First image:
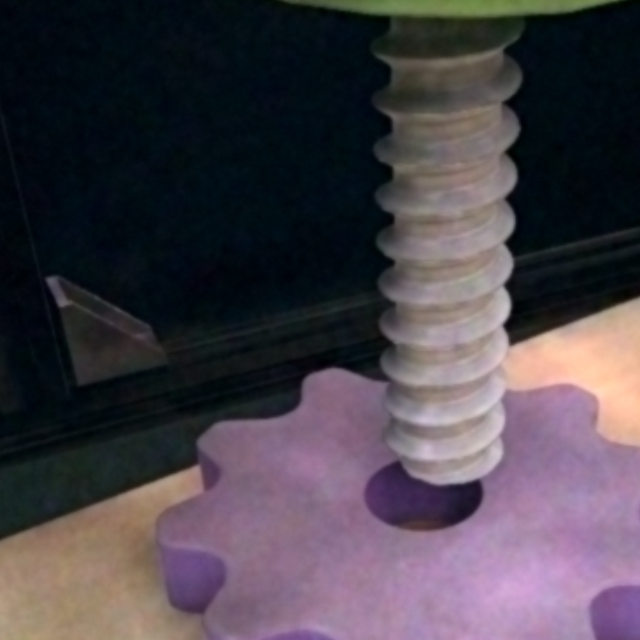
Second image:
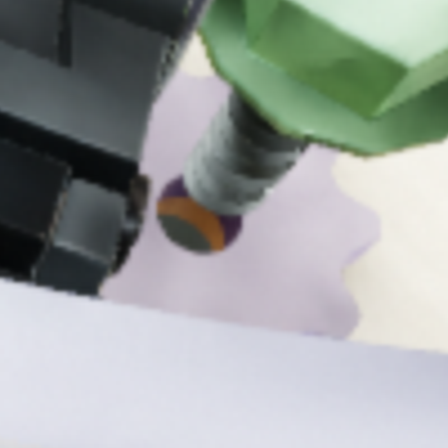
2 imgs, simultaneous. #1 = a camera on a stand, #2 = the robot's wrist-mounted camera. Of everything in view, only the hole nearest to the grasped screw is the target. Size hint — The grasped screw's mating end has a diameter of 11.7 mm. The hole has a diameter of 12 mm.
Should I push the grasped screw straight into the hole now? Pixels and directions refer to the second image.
No. Move the grasped screw 0.9 mm left and 2.7 mm down in the image. Then guide it straight in.
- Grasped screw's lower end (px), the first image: [447, 453]
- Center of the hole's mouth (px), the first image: [423, 491]
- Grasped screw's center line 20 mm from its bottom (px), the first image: [450, 267]
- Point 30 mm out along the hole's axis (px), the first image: [417, 216]
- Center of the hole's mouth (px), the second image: [200, 213]
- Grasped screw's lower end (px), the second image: [219, 180]
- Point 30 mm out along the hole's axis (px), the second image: [271, 121]
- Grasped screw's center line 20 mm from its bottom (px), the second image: [266, 115]
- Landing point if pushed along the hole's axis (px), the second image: [207, 196]
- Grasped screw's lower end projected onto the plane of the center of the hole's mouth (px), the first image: [448, 499]
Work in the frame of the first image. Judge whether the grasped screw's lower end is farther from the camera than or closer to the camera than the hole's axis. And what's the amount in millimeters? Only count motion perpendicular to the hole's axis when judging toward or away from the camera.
1.4 mm closer
